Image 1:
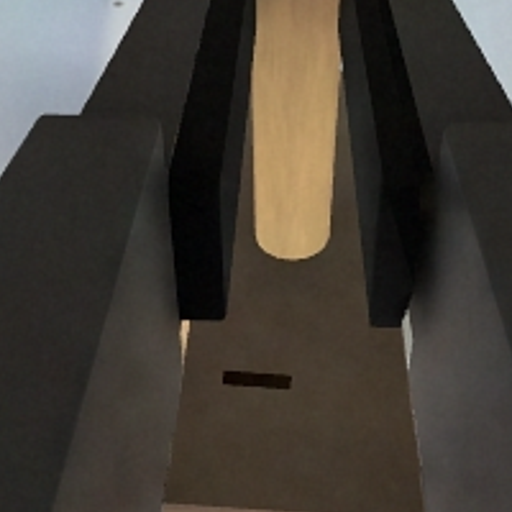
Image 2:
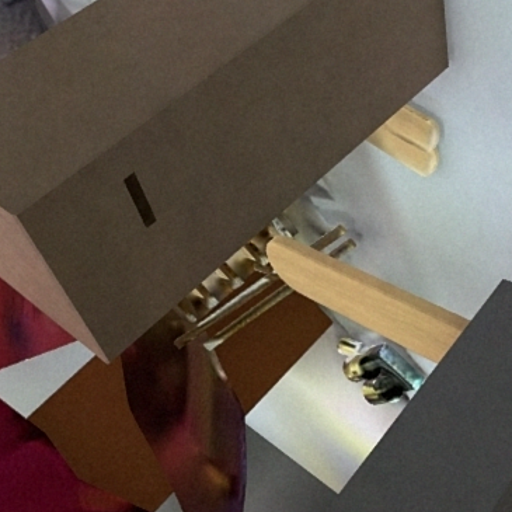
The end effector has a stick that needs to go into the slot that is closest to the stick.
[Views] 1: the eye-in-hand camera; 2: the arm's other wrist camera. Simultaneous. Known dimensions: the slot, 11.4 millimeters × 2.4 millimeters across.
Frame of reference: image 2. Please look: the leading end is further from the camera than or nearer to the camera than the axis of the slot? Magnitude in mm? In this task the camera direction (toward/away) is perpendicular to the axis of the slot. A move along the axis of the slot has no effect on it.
Further, 5.0 mm
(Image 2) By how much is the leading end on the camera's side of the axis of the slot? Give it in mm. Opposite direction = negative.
-5.0
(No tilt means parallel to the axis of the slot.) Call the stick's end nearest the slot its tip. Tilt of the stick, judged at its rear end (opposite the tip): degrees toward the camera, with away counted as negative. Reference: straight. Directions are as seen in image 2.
4°
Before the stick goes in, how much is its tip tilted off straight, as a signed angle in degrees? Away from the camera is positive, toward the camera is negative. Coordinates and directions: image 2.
+4°
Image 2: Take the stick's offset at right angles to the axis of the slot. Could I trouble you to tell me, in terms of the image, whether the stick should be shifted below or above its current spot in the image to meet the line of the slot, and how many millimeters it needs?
Below, 3.0 mm
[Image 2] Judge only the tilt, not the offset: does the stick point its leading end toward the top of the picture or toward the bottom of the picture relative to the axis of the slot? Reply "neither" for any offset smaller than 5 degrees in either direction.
neither
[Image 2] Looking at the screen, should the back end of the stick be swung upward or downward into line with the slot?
downward
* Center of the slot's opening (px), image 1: (257, 380)
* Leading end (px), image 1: (291, 256)
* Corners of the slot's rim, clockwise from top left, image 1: (223, 370), (291, 375), (291, 389), (222, 384)
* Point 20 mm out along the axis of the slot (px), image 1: (266, 308)
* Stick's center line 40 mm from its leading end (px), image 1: (296, 39)
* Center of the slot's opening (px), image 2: (140, 201)
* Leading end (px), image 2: (270, 254)
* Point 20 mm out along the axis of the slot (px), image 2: (217, 246)
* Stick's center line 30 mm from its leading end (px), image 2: (421, 328)
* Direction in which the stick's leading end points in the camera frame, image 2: [-0.71, -0.33, 0.62]
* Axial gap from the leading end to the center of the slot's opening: 26.1 mm
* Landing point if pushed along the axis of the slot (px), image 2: (168, 196)
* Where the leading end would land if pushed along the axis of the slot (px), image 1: (276, 352)
